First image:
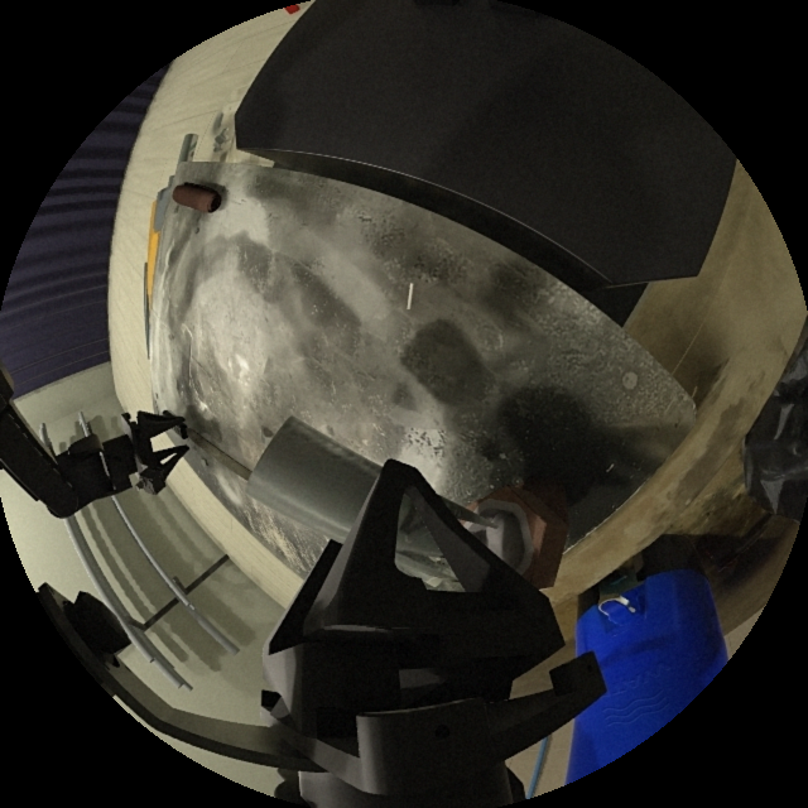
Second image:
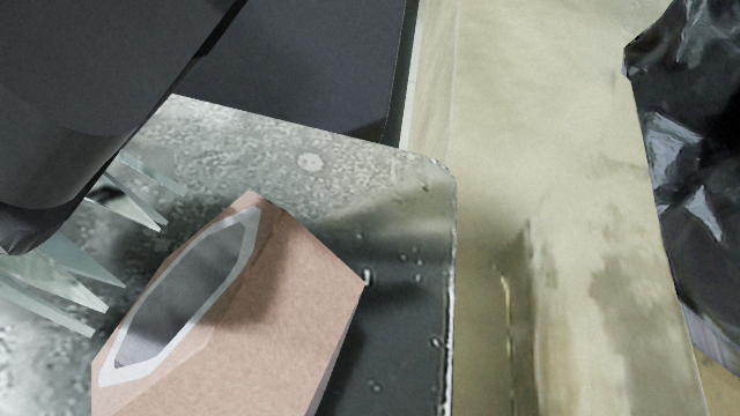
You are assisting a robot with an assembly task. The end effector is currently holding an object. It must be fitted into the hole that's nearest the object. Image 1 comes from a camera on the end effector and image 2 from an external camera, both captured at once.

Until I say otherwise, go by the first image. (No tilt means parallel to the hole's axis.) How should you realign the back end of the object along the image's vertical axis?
Tilt it down
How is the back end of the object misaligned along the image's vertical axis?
Tilted up
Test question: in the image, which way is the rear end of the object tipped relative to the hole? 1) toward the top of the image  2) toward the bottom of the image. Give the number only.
1
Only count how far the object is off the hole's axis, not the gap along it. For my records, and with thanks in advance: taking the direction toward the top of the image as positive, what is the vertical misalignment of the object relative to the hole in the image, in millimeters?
-4.4 mm
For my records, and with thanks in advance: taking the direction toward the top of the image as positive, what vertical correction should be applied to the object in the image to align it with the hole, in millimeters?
+4.4 mm
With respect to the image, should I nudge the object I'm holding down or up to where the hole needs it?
up
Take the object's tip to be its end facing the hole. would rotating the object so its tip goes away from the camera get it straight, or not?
yes
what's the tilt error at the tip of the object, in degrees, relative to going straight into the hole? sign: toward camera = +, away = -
+8.5°
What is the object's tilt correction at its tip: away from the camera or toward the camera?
The tip needs 8.5° away from the camera.
